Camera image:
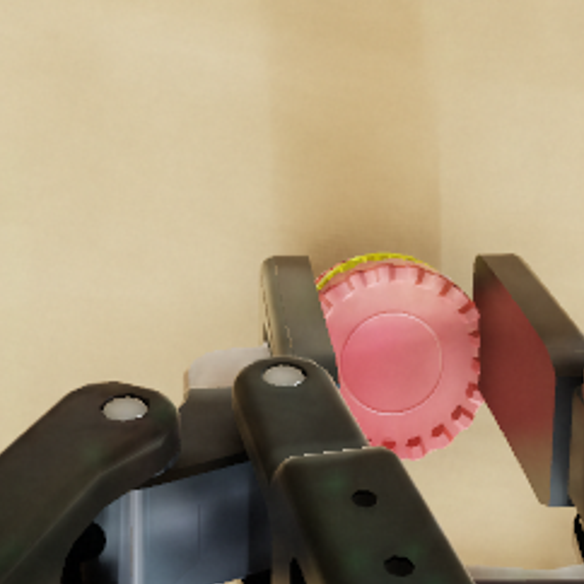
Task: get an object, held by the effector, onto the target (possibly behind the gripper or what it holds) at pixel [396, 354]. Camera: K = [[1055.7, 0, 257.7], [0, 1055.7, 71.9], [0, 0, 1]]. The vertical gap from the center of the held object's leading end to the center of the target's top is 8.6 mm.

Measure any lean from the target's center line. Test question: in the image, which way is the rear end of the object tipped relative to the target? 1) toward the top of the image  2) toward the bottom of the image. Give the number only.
2
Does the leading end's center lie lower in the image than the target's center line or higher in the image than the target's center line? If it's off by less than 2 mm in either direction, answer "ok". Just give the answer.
ok
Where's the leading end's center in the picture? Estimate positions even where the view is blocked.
[388, 354]
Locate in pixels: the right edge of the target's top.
[489, 354]
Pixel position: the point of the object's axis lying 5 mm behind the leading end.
[393, 364]
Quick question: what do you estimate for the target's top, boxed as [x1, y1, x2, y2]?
[302, 259, 489, 453]
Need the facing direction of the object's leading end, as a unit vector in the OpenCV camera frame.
[-0.06, -0.06, 1.00]
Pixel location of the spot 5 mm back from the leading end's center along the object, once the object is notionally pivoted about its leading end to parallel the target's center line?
[393, 356]
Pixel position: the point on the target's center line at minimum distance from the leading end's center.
[405, 357]
